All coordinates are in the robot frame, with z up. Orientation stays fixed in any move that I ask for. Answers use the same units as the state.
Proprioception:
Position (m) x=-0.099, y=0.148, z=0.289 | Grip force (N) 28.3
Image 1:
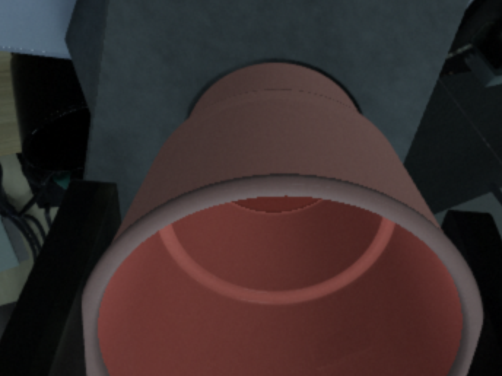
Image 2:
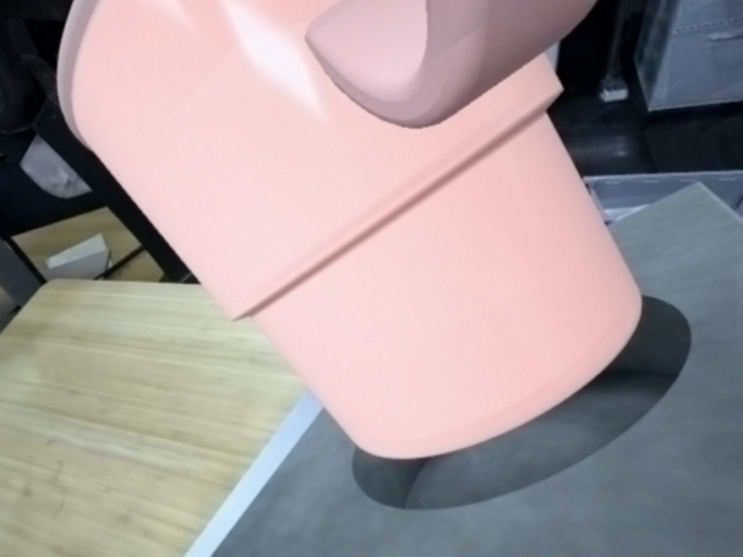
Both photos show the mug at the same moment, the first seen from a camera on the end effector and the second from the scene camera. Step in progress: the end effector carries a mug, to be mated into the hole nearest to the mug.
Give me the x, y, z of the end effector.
x=-0.099, y=0.148, z=0.289
